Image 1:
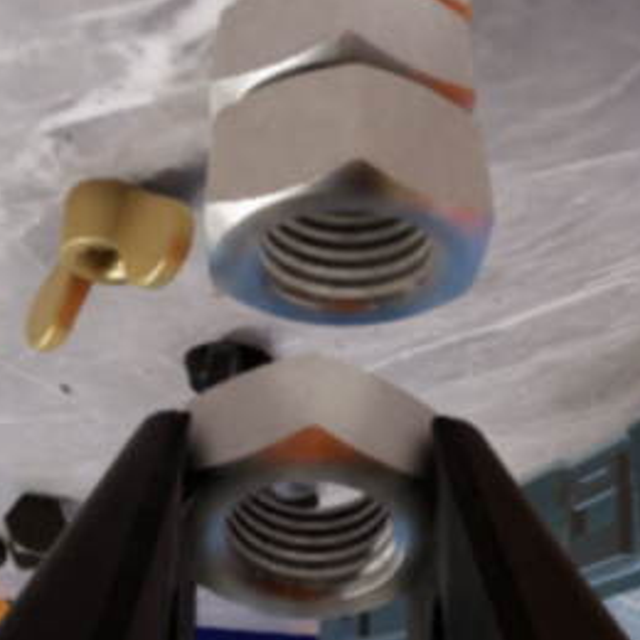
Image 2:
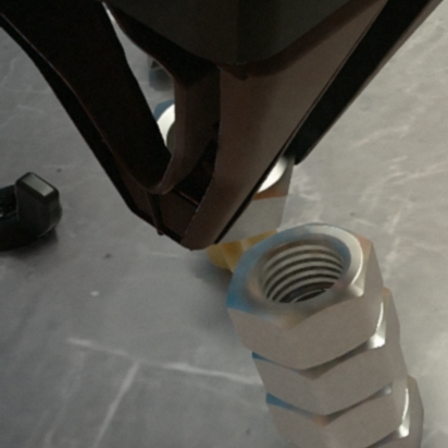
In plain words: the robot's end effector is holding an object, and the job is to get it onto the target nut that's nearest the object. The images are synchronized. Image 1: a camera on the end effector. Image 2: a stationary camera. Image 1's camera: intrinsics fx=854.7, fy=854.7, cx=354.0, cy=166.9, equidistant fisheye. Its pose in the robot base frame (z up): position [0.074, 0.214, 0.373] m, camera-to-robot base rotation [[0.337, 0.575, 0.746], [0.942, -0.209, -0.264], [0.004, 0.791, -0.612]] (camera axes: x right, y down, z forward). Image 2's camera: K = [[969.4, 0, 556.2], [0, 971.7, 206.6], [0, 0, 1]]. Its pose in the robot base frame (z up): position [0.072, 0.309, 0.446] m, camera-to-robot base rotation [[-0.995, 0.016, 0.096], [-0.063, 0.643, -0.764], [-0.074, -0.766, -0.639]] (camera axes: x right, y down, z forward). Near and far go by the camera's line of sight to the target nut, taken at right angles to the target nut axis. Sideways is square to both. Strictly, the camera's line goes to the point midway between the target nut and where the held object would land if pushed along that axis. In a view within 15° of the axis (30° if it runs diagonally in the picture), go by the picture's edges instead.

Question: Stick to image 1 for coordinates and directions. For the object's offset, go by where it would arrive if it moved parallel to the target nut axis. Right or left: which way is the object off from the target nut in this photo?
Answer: It's off to the left.

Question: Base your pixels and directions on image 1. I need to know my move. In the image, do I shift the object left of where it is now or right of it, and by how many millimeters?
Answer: Right of it, 3 mm

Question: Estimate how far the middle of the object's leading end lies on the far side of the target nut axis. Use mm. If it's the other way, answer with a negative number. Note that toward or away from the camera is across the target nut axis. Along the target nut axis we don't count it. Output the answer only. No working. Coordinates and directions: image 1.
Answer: 17

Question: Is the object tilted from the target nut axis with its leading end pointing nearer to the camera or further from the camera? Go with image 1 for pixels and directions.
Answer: further

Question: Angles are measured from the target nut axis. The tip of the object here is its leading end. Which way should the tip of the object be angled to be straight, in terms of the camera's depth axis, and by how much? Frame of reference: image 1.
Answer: Toward the camera, 27.2°

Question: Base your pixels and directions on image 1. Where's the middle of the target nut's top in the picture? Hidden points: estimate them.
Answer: (344, 268)

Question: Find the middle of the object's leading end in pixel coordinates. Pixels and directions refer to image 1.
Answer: (309, 452)

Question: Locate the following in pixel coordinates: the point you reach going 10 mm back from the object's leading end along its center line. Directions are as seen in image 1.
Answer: (307, 531)

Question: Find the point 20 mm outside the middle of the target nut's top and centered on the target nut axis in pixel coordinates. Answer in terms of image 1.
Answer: (343, 502)

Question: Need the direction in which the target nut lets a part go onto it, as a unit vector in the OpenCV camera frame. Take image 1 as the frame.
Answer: [0.00, -0.79, 0.61]

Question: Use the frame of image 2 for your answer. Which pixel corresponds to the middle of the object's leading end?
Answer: (216, 187)

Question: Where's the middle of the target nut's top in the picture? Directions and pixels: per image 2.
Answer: (300, 266)

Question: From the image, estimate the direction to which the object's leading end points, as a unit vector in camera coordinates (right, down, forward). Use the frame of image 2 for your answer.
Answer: [-0.34, 0.57, 0.74]

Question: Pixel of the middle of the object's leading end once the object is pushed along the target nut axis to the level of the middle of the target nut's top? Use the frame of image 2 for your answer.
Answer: (234, 233)

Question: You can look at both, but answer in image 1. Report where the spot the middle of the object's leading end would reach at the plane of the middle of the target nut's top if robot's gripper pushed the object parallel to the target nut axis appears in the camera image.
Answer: (311, 353)
